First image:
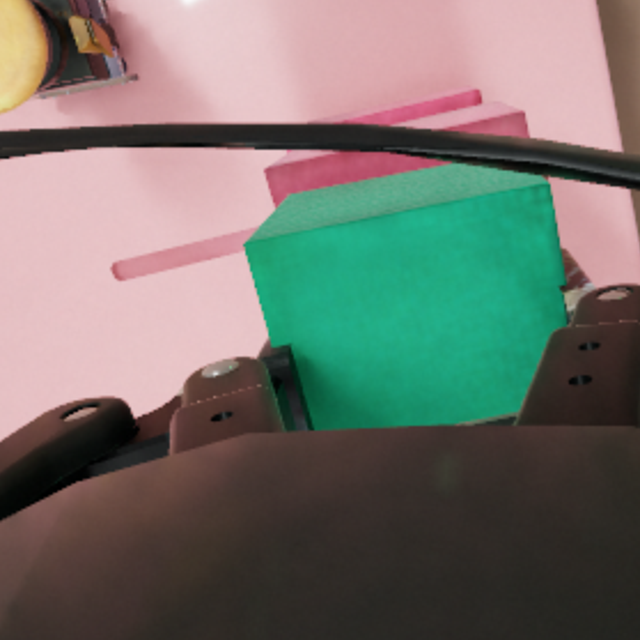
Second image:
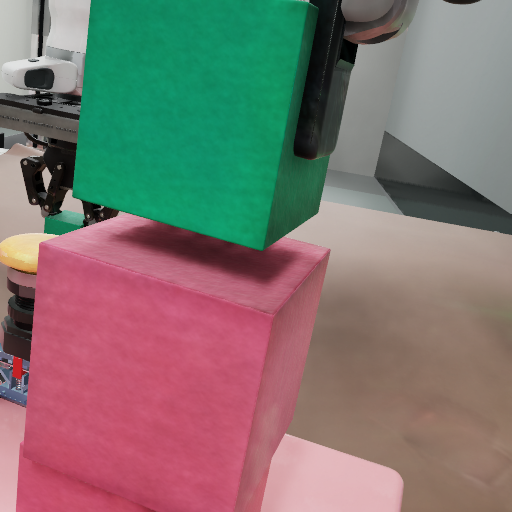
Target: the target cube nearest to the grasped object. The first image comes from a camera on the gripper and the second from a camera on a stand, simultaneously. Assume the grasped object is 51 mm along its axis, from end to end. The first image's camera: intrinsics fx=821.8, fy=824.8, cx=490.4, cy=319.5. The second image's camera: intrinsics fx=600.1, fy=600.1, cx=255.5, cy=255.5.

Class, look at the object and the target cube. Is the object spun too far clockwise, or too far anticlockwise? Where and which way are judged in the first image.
clockwise
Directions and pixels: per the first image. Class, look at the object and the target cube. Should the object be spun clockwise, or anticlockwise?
anticlockwise
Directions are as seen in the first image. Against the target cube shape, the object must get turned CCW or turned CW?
CCW
